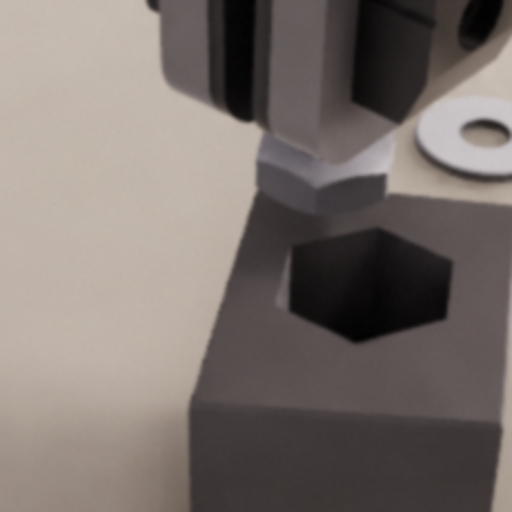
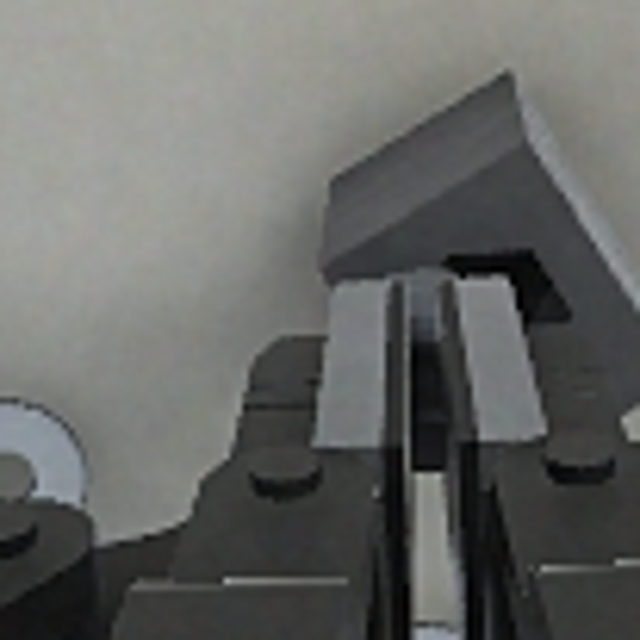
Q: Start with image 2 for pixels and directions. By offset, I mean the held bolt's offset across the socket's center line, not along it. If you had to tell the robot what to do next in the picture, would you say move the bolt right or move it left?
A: I'd say move it right.

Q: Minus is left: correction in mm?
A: 7 mm

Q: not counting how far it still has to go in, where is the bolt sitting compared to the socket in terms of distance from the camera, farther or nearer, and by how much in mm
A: nearer, 3 mm

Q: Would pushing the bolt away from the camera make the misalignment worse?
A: No

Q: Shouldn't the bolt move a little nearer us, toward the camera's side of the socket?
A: No
